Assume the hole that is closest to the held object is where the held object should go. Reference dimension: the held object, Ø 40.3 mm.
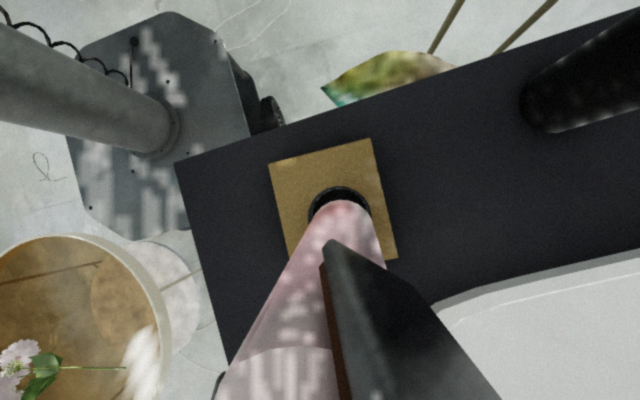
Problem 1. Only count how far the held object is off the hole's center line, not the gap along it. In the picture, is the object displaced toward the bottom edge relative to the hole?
Yes

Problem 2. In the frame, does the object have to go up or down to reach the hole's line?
It has to go up in the frame.

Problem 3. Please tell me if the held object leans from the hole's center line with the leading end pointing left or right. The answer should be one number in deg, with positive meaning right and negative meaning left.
+1

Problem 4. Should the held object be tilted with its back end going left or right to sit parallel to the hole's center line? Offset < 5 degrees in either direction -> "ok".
ok

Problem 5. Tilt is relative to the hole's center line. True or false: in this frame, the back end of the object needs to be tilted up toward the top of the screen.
True

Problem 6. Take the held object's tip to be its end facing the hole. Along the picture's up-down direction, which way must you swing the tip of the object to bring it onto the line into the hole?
Downward

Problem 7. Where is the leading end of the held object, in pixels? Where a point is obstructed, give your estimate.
(341, 230)

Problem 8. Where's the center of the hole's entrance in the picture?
(339, 217)

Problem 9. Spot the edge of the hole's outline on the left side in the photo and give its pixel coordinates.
(309, 217)

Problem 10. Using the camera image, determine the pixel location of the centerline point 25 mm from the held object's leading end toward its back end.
(340, 245)

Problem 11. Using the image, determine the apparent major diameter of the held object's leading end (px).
62

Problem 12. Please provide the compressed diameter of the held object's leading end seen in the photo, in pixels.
58

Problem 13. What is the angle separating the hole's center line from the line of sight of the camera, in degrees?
6

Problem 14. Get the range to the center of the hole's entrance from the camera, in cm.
15.8 cm

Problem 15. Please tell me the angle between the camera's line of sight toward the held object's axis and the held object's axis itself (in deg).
19

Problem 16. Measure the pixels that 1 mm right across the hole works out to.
1.4

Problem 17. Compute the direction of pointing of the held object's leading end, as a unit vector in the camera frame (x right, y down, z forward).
[0.13, -0.20, 0.97]

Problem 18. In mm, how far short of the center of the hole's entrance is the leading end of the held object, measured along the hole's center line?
Can't tell exactly from nearly end-on: about 0 to 16 mm. A side view would settle it.

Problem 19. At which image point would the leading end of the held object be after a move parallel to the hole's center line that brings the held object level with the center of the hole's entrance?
(342, 228)

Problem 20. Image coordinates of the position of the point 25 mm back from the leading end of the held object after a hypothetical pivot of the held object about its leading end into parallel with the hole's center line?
(340, 236)
